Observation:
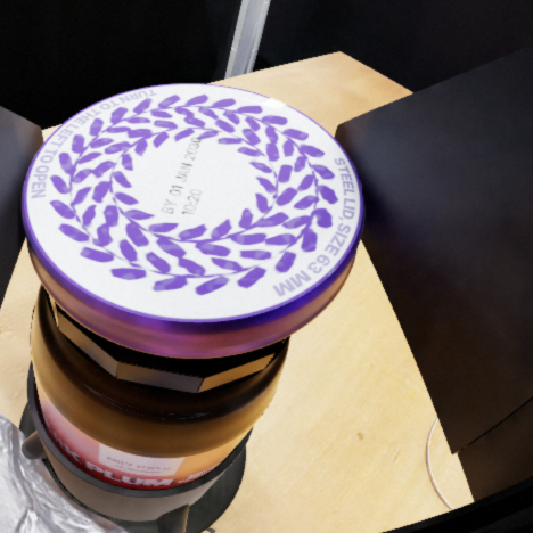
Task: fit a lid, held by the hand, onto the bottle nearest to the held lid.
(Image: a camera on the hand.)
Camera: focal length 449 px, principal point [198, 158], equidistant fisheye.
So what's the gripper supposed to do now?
Swing the lid's back end 9 degrees to the right and 6 degrees away from the viewer, pivoting on its lower end. Then push it straight on.
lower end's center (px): [192, 205]
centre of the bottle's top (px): [179, 254]
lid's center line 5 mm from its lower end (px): [193, 187]
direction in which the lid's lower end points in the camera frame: [-0.03, 0.77, 0.64]
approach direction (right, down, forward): [-0.19, 0.79, 0.57]
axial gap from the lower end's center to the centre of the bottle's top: 14.9 mm
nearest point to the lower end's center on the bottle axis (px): [192, 205]
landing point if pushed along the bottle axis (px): [180, 254]
